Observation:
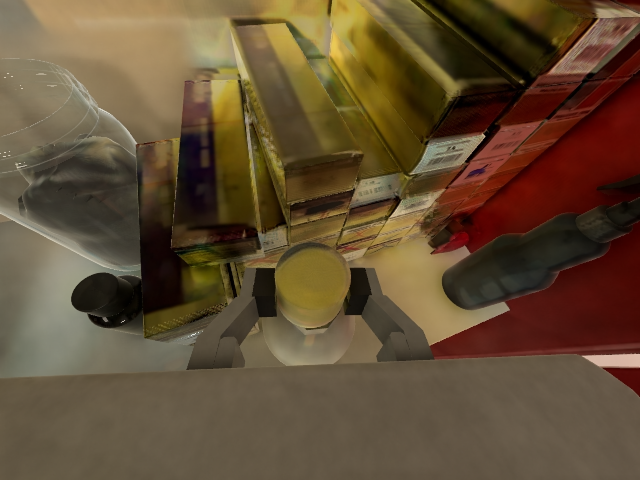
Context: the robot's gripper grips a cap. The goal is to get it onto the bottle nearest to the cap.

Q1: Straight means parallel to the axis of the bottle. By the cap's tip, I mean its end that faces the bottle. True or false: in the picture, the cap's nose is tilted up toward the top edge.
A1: False
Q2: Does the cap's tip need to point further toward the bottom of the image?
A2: No
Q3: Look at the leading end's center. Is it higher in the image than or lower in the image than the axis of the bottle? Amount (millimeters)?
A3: Higher, 3 mm
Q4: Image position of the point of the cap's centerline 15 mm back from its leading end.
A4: (311, 282)
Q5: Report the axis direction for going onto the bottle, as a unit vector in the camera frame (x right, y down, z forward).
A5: [-0.10, 0.47, 0.87]
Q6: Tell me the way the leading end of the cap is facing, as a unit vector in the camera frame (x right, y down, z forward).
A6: [-0.09, 0.61, 0.79]
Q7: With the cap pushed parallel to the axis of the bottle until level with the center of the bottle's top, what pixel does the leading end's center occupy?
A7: (309, 298)
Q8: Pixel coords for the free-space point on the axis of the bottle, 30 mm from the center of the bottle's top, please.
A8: (320, 286)
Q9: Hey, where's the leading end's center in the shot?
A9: (310, 295)
